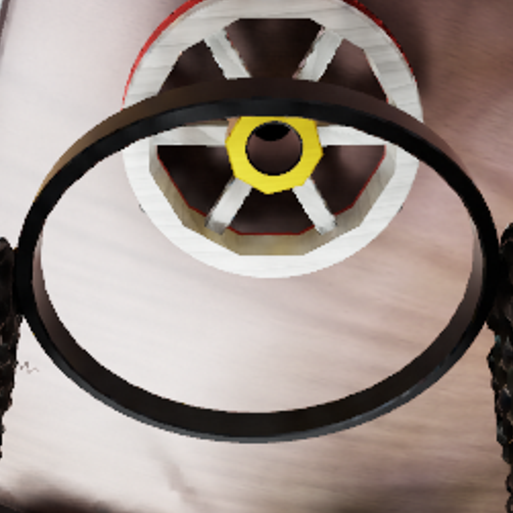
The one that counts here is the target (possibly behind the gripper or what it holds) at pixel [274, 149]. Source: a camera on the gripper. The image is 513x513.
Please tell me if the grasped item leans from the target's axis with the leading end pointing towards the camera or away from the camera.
Towards
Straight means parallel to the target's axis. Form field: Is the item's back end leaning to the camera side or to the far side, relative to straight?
The back end leans 15° to the far side.
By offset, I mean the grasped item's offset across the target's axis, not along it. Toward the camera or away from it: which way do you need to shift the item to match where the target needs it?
Toward
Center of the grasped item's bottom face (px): [257, 287]
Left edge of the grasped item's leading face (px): [31, 288]
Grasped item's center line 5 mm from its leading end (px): [258, 310]
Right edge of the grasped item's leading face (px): [487, 263]
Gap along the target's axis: 40 mm
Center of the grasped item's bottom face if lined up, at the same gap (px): [283, 228]
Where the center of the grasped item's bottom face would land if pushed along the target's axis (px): [256, 194]
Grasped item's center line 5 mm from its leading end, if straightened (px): [258, 303]
